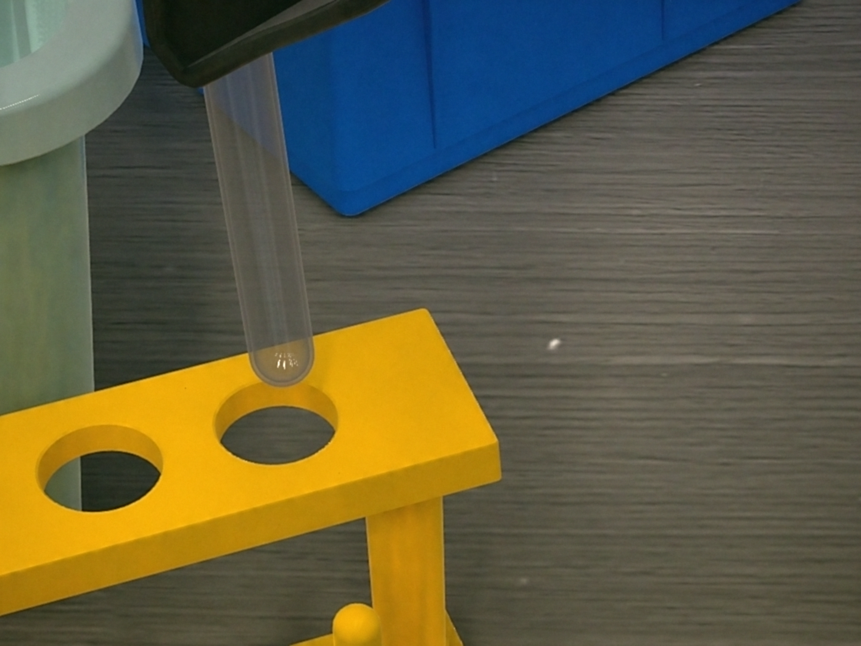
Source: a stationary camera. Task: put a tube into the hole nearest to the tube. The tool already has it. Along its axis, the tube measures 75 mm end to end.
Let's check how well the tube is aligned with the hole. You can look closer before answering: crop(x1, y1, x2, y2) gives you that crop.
crop(50, 180, 440, 570)
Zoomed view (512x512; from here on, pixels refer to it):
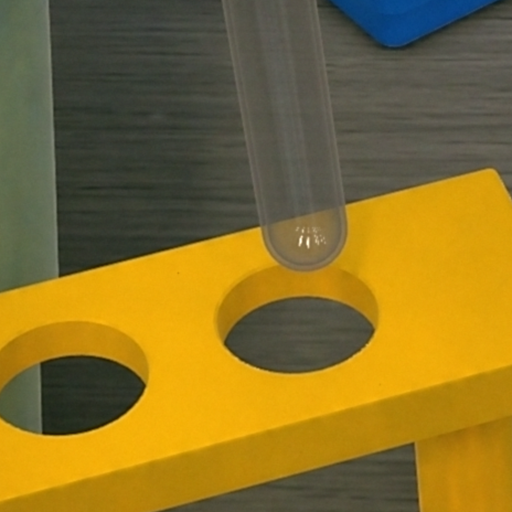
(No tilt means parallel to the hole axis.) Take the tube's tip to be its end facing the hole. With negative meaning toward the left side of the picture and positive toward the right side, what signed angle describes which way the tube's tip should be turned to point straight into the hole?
-3.2°
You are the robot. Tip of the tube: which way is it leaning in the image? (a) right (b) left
a
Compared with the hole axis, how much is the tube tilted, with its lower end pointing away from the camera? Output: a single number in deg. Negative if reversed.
-3.4
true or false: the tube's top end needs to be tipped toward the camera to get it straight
true
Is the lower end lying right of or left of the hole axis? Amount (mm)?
right, 2 mm
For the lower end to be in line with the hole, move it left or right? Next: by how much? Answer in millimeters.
left, 2 mm
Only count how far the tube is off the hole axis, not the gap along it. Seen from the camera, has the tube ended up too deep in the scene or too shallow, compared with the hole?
Too deep
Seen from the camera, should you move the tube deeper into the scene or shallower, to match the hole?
Shallower
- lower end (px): (310, 262)
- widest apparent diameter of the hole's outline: 163 px
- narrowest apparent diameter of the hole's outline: 111 px
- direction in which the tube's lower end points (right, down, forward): [0.09, 0.78, 0.62]
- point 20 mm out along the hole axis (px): (287, 203)
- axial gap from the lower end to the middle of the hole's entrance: 5 mm
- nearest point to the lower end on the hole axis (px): (295, 289)
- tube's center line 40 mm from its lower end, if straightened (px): (290, 30)
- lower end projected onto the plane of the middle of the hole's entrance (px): (312, 287)
